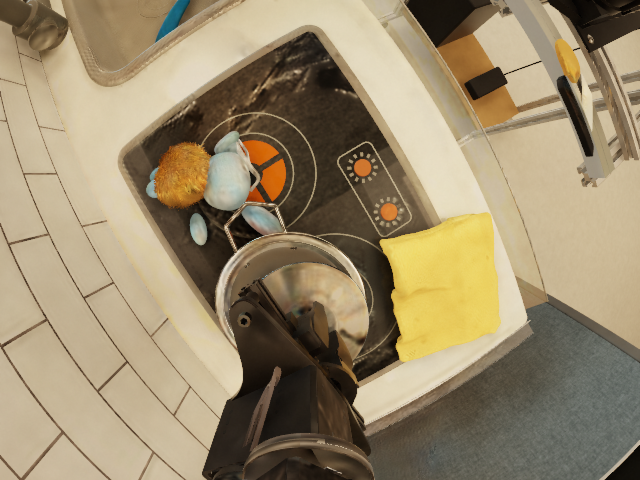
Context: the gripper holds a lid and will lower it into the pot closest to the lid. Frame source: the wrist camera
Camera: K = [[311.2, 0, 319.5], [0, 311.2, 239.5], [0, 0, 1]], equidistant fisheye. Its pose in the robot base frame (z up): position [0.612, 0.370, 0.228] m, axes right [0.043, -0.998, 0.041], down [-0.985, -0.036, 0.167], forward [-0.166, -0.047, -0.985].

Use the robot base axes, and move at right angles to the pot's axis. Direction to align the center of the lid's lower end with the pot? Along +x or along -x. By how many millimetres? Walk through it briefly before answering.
Move right ≈ -11.4 mm, along [-0.04, -1.00, 0.00]
Move to the far side ≈ -5.1 mm, along [-1.00, 0.04, 0.00]
x: -11.4 × -0.04 + -5.1 × -1.0 = 5.6 mm
So: +x, 5.6 mm
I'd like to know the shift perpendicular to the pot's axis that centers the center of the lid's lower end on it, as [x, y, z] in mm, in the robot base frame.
[5.5, 11.2, 0.0]
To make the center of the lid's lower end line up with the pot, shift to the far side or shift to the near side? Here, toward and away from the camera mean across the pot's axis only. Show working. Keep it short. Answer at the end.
Leading end at [306, 327], pot at [289, 309]
Gap along the axis ≈ 15.2 mm
Pushed straight in, it lands at [306, 317]
Its miss has a component of 7.0 px to the far side
Scale that way ≈ 1.37 px/mm
Offset = 7.0 / 1.37 = 5.1 mm
So: Near side
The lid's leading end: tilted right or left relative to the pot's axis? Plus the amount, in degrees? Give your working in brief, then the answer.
Leading end at [306, 327]
10 mm back along its center line: [309, 332]
If it were straight, that would be at [306, 334]
The difference has a component of 3.1 px right
At about 1.69 px/mm, that's 3.1 / 1.69 = 1.8 mm
Its rear end leans asin(1.8 / 10) = 10° that way, so its leading end points left
So: Left, 10 degrees
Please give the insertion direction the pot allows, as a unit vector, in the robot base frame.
[0.00, 0.00, -1.00]
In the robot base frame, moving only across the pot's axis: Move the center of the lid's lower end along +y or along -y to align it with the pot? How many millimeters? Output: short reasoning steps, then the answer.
Move right ≈ -11.4 mm, along [-0.04, -1.00, 0.00]
Move to the far side ≈ -5.1 mm, along [-1.00, 0.04, 0.00]
y: -11.4 × -1.0 + -5.1 × 0.04 = 11.2 mm
So: +y, 11.2 mm
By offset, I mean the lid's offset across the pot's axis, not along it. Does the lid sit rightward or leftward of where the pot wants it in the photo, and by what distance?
Rightward, 11.4 mm
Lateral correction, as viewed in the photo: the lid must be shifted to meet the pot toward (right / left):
Left
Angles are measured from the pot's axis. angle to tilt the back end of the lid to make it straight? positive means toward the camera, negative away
-7°
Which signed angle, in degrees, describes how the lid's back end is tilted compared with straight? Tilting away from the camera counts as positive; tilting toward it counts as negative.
-7°
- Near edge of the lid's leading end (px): [309, 261]
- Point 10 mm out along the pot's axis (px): [289, 315]
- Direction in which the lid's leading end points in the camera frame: [-0.23, -0.06, 0.97]
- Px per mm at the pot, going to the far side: 1.4
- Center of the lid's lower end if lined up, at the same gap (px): [288, 318]
